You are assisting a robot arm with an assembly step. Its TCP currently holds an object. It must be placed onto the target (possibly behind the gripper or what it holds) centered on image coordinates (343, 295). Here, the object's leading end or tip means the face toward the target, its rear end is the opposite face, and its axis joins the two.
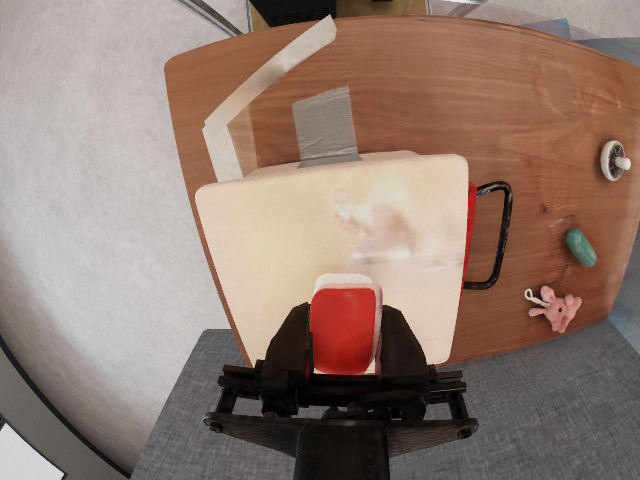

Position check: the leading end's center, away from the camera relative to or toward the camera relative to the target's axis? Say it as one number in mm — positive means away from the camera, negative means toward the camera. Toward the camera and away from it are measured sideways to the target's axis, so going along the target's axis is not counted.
-9
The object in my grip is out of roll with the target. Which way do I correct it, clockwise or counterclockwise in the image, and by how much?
Counterclockwise, by 7°.
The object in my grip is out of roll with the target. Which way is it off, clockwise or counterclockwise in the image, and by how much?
Clockwise, by 7°.
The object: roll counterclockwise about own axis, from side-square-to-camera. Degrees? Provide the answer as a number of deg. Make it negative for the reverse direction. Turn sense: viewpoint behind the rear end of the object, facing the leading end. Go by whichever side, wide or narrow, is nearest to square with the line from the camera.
-1
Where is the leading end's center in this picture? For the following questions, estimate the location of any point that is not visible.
[343, 310]
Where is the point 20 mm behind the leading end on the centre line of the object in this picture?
[342, 337]
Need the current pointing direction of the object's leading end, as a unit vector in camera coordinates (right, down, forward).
[0.08, -0.43, 0.90]
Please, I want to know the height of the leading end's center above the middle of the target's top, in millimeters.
27 mm
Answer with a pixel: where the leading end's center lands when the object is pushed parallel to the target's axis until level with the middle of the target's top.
[342, 282]
